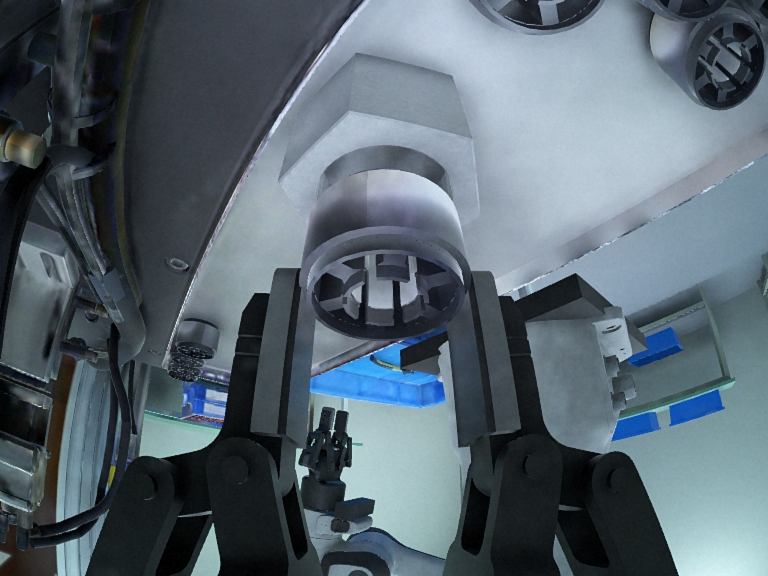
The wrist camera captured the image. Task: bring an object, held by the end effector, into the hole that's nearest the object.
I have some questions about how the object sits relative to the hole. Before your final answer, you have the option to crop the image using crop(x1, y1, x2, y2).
crop(200, 20, 560, 380)
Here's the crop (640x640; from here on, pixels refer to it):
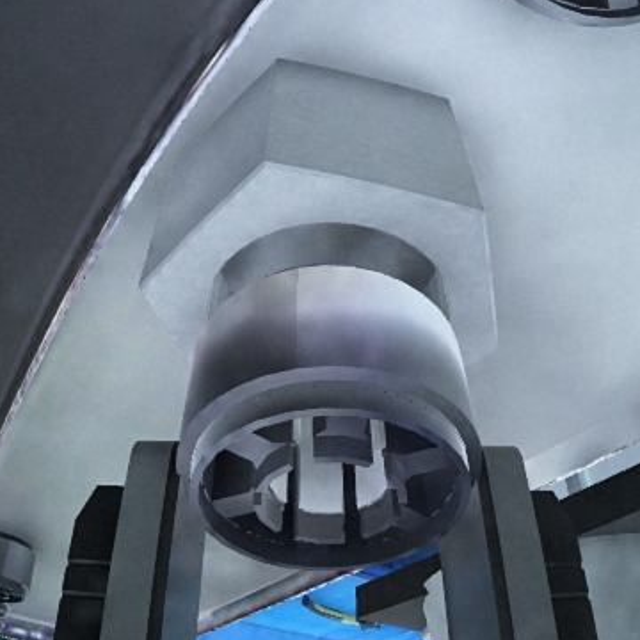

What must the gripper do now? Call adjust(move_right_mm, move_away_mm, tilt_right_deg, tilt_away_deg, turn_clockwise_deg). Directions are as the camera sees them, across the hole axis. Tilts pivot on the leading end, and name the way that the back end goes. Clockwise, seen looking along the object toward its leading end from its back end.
adjust(0.3, 4.1, -1, 8, 0)

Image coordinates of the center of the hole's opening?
(328, 318)

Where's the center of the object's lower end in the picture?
(326, 359)

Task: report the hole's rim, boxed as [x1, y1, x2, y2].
[206, 222, 451, 390]

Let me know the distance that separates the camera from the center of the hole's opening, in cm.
9.8 cm

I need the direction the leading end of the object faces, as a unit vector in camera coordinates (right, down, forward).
[-0.02, -0.80, 0.60]

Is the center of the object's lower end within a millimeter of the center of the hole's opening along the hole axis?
no

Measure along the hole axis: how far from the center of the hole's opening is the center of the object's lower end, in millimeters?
12 mm

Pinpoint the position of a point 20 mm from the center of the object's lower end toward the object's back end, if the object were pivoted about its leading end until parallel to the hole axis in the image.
(327, 488)

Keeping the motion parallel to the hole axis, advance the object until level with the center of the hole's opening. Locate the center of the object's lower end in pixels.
(326, 299)
